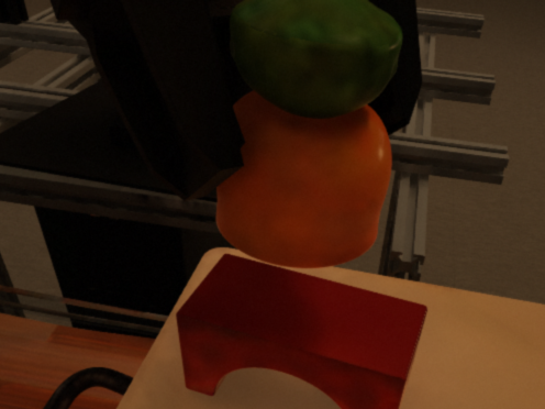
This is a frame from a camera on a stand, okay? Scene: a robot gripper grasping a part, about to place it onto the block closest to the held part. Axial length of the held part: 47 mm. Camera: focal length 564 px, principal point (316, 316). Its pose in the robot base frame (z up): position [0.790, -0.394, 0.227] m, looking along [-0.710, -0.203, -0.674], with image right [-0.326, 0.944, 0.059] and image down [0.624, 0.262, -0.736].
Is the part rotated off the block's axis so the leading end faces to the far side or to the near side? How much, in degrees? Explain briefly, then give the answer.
Leading end at (297, 222)
30 mm back along its center line: (310, 89)
If it were straight, that would be at (303, 90)
The difference has a component of 1.6 px to the far side
At about 1.97 px/mm, that's 1.6 / 1.97 = 0.8 mm
Its upper end leans asin(0.8 / 30) = 2° that way, so its leading end points to the near side
=> 2° to the near side
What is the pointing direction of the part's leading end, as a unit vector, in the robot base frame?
[0.04, -0.04, -1.00]
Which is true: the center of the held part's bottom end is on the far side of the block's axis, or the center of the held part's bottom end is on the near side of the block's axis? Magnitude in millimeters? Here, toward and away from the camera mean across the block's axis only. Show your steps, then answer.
Leading end at (297, 222), block at (305, 308)
Gap along the axis ≈ 26.6 mm
Pushed straight on, it lands at (293, 309)
Its miss has a component of 1.1 px to the near side
Scale that way ≈ 2.56 px/mm
Offset = 1.1 / 2.56 = 0.4 mm
=> 0.4 mm to the near side
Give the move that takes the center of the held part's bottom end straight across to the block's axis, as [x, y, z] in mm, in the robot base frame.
[-1.3, 2.6, 0.0]
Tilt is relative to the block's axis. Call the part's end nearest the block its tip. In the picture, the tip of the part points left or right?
left
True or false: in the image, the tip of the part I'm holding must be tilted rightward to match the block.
True
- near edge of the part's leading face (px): (294, 270)
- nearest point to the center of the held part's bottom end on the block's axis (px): (310, 222)
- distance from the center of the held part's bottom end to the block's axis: 2.9 mm
